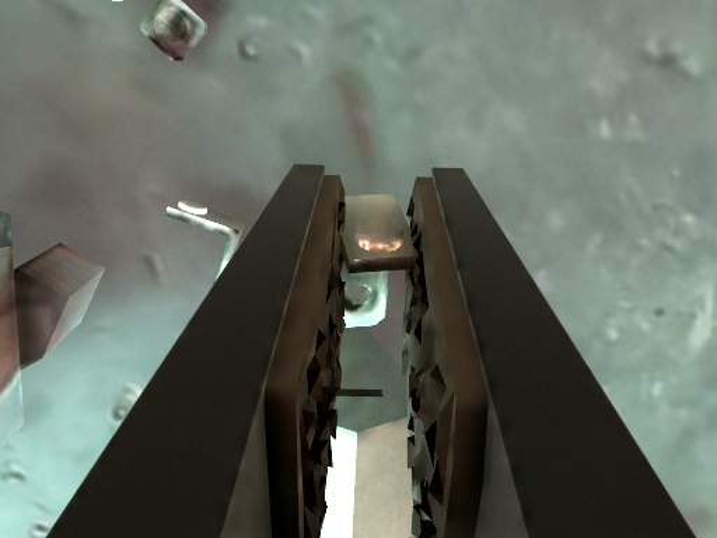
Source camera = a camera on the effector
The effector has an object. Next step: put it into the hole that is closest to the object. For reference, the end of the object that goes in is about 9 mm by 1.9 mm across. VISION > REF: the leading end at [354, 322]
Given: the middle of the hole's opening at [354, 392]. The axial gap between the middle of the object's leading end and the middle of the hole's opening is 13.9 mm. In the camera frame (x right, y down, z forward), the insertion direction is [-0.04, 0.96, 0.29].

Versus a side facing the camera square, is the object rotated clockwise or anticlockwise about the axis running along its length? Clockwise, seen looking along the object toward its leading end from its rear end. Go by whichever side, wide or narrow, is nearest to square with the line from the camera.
anticlockwise
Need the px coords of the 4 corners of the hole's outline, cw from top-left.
[325, 388], [382, 389], [383, 396], [325, 395]
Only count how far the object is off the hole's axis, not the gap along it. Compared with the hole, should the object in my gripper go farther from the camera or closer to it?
It should go farther from the camera.
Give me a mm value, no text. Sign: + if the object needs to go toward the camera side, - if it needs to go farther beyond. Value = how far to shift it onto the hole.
-3
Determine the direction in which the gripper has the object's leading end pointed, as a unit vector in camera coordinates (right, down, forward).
[-0.06, 0.80, 0.59]
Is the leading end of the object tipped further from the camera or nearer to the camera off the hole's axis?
further
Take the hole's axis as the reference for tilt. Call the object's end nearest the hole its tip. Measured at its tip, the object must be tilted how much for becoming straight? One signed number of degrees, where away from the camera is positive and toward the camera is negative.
-20°
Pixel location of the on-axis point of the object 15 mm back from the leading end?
[360, 242]
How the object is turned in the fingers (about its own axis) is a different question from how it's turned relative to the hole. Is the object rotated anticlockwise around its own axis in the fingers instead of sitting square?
yes
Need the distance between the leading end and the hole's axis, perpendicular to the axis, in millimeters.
3
